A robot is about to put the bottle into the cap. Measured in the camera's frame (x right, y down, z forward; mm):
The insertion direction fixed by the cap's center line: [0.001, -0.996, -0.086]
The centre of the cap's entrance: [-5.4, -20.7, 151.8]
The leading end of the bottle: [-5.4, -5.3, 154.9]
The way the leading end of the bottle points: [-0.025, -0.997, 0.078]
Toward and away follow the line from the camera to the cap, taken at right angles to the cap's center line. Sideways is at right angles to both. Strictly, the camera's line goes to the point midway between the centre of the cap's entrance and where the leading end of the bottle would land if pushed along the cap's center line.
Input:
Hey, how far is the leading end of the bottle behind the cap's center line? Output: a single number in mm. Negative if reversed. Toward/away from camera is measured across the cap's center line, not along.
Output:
2

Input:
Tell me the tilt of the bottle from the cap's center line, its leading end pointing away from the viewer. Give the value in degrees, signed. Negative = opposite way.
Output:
9

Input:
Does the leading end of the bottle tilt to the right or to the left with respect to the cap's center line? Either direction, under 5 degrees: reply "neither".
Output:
neither
